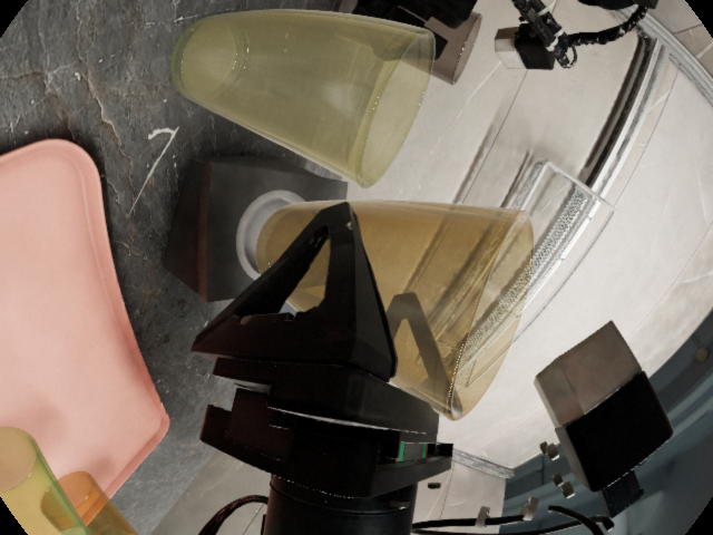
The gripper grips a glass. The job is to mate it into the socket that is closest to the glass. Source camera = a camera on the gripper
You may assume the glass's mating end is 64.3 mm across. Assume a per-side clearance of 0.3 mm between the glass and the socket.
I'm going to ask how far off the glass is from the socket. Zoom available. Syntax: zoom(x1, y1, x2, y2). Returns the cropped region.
zoom(160, 40, 590, 470)
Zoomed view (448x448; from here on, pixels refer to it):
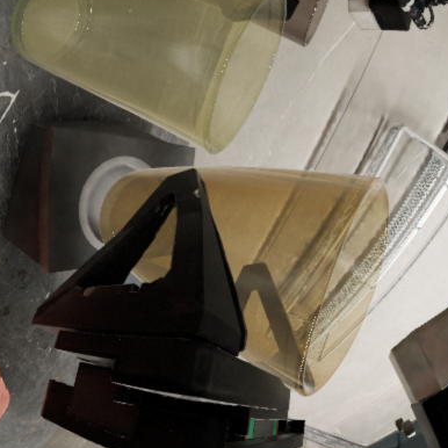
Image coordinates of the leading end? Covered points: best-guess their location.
[139, 216]
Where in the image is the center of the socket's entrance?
[124, 206]
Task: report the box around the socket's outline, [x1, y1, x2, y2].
[86, 164, 157, 247]
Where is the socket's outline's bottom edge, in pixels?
[114, 247]
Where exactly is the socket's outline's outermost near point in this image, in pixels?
[88, 196]
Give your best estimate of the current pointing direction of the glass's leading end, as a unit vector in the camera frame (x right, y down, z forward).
[-0.71, -0.25, 0.66]
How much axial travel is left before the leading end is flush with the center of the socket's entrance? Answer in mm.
36 mm
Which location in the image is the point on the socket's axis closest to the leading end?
[153, 214]
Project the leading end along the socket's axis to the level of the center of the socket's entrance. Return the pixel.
[111, 208]
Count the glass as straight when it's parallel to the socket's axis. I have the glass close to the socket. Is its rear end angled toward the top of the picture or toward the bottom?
Bottom
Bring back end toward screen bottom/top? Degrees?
Toward screen top, 2°
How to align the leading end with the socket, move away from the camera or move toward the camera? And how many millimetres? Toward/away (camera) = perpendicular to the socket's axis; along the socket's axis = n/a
Away, 11 mm
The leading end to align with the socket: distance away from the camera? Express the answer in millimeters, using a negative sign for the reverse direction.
11
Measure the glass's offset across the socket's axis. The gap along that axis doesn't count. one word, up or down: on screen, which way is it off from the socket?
down
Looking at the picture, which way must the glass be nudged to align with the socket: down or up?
Up
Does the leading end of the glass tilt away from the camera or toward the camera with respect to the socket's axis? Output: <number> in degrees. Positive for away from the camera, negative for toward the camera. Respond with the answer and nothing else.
1
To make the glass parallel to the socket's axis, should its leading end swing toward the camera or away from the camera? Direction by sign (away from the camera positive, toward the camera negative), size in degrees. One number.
-1
